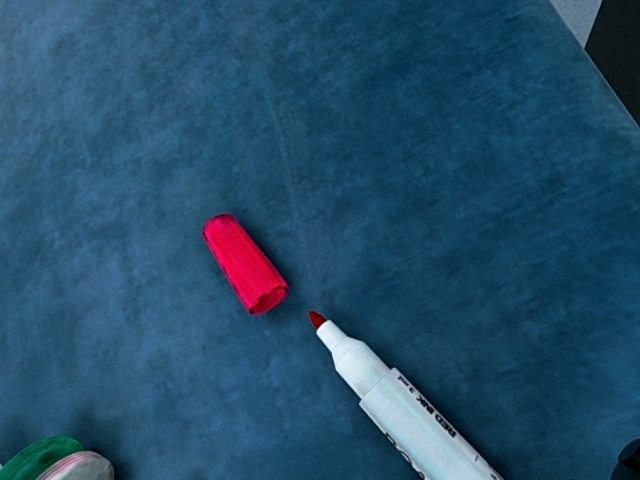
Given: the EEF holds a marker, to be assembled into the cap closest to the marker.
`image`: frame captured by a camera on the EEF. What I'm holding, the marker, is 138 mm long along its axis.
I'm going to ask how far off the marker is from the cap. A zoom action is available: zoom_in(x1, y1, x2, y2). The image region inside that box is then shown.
zoom_in(170, 200, 390, 420)
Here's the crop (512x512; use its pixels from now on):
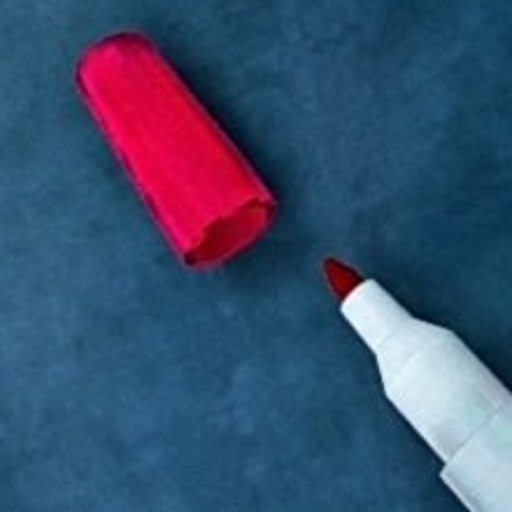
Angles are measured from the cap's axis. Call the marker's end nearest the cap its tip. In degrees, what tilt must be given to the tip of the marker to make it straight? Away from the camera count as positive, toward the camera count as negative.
-3°
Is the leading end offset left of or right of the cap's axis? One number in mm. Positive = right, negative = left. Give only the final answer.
9
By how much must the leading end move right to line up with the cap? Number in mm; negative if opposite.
-9
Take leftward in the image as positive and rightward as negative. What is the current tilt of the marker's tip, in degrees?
6°
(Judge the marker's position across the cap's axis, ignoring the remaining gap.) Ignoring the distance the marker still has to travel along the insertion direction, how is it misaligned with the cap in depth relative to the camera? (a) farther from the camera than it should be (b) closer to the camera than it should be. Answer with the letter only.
b
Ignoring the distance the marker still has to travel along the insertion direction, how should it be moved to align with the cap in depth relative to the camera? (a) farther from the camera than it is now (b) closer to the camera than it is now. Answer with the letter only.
a
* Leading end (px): (325, 260)
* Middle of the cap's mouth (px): (231, 233)
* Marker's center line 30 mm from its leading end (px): (471, 420)
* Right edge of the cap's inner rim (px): (265, 209)
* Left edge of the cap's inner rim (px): (197, 258)
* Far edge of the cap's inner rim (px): (241, 244)
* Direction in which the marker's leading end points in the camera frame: [-0.65, -0.62, 0.43]
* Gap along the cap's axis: 14 mm
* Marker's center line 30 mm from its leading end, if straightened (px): (454, 436)
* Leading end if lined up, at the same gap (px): (280, 304)
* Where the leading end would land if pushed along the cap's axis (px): (274, 190)
